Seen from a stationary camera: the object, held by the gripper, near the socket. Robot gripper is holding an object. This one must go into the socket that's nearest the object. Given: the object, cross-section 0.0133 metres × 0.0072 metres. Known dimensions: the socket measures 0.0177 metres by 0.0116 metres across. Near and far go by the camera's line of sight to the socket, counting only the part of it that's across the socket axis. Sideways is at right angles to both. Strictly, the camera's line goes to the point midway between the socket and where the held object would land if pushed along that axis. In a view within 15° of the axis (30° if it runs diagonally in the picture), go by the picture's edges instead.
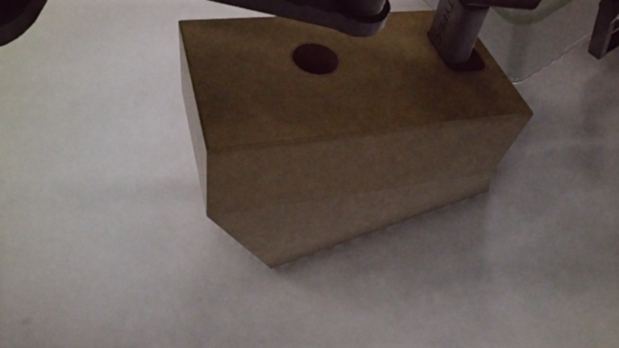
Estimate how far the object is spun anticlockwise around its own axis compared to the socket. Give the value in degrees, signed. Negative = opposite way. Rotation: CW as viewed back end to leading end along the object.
0
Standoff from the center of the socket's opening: 2 mm
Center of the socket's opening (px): (455, 49)
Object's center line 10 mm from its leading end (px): (459, 14)
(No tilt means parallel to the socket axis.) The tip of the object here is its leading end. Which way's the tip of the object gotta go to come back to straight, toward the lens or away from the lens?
Toward
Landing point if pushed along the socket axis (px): (445, 50)
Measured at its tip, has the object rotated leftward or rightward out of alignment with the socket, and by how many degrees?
Rightward, 4°
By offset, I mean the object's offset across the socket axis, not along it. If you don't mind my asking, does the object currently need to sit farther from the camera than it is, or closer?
farther
